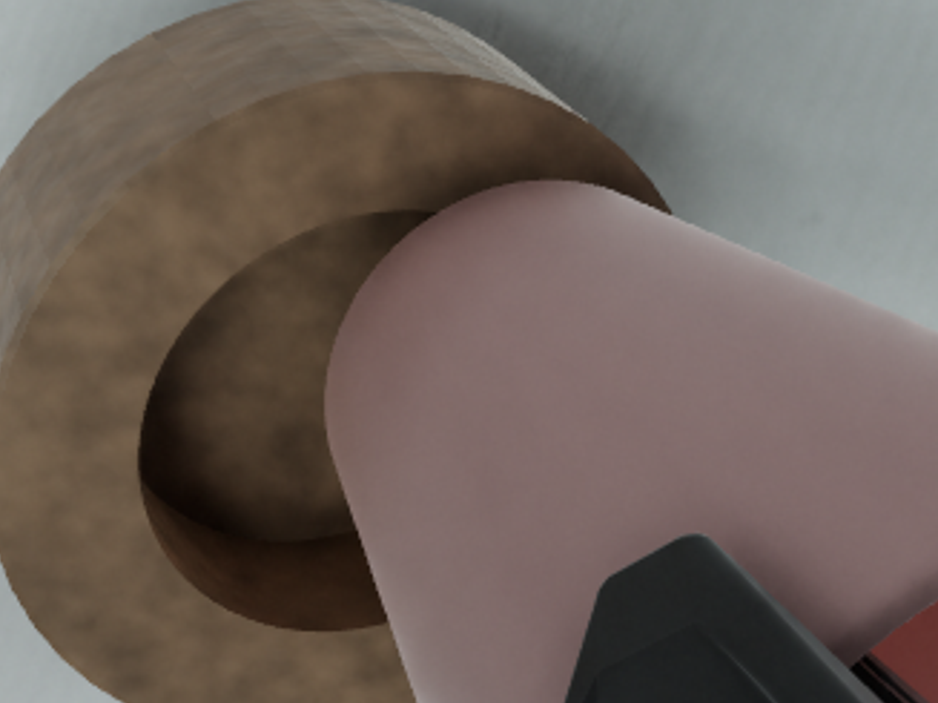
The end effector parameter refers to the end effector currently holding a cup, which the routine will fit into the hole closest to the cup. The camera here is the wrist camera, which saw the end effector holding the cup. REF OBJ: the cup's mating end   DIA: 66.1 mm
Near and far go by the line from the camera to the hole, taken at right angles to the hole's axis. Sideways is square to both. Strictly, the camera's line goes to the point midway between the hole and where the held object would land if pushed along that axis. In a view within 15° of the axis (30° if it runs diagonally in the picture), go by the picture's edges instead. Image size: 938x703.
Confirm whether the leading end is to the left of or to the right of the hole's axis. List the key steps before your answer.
Leading end at (523, 374), hole at (377, 429)
Gap along the axis ≈ 4.2 mm
Pushed straight in, it lands at (512, 361)
Its miss has a component of 148.7 px to the right
Scale that way ≈ 6.83 px/mm
Offset = 148.7 / 6.83 = 21.8 mm
So: Right

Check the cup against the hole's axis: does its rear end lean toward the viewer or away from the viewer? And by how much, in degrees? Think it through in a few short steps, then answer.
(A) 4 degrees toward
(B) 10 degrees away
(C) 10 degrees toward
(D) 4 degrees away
Leading end at (523, 374)
30 mm back along its center line: (604, 461)
If it were straight, that would be at (610, 473)
The difference has a component of 13.1 px toward the viewer
At about 5.84 px/mm, that's 13.1 / 5.84 = 2.2 mm
Its rear end leans asin(2.2 / 30) = 4° that way, so its leading end points away from the viewer
So: A

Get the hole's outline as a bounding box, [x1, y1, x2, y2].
[139, 210, 590, 630]

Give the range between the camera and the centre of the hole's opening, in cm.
25.6 cm

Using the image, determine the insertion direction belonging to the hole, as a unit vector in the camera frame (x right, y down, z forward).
[-0.42, -0.37, 0.83]

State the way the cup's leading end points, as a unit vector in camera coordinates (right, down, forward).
[-0.40, -0.31, 0.87]

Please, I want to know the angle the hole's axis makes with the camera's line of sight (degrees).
34 degrees

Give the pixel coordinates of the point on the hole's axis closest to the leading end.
(386, 443)
